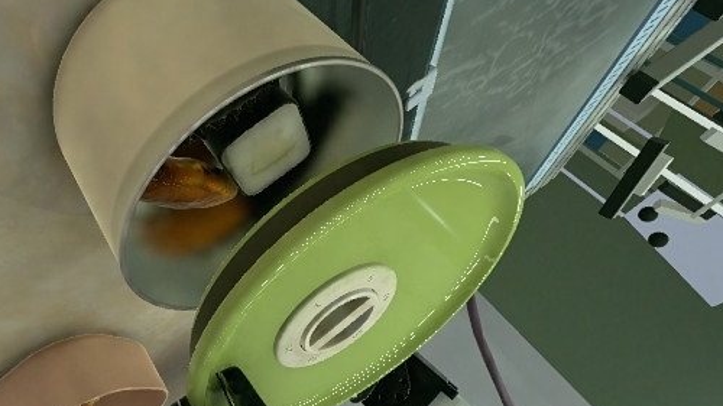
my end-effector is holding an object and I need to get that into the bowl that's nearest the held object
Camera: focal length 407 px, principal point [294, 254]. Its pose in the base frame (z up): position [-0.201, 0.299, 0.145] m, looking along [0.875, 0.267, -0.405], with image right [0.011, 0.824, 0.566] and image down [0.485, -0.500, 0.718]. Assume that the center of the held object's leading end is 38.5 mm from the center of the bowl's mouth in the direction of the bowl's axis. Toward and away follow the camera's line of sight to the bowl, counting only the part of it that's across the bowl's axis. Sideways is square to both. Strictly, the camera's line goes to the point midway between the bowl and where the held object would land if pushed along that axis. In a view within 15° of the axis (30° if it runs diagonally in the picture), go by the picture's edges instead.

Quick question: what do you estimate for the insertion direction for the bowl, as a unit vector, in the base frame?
[0.00, 0.00, -1.00]
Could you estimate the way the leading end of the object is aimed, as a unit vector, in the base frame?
[0.17, 0.06, -0.98]
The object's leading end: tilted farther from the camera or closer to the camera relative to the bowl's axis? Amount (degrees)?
Farther, 10°
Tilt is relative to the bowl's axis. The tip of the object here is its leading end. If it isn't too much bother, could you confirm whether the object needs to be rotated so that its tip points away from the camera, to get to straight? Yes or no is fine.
No
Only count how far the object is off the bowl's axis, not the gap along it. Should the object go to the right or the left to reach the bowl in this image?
The left
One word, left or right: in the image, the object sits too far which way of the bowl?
right
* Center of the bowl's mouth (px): [277, 209]
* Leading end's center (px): [345, 286]
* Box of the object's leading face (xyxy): [190, 139, 471, 389]
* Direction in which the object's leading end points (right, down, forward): [-0.51, -0.65, 0.56]
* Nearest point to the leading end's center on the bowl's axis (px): [341, 288]
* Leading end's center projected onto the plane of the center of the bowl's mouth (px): [280, 208]
